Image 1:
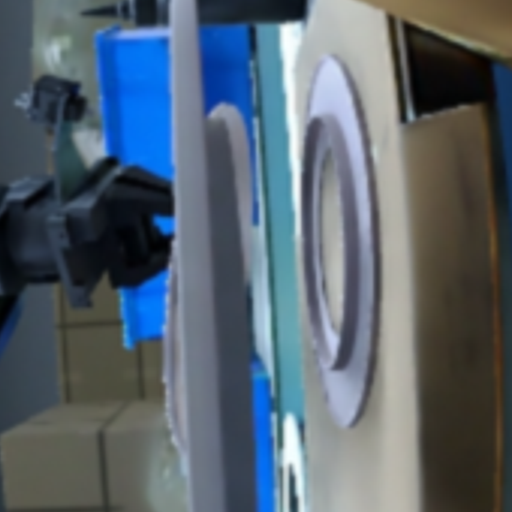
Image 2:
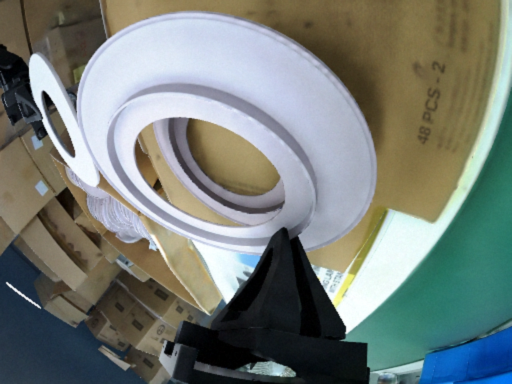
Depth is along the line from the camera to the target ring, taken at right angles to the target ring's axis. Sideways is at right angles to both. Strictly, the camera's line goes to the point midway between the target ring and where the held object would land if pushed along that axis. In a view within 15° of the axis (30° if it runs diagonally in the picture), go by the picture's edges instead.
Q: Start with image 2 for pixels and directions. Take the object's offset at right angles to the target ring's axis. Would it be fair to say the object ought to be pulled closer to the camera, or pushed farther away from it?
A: pushed
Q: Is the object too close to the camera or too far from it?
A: Too close
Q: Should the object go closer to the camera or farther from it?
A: Farther
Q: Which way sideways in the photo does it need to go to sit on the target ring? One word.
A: left
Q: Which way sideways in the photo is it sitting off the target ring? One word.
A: right
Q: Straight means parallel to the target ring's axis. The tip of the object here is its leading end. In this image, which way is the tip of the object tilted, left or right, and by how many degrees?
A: Left, 15 degrees
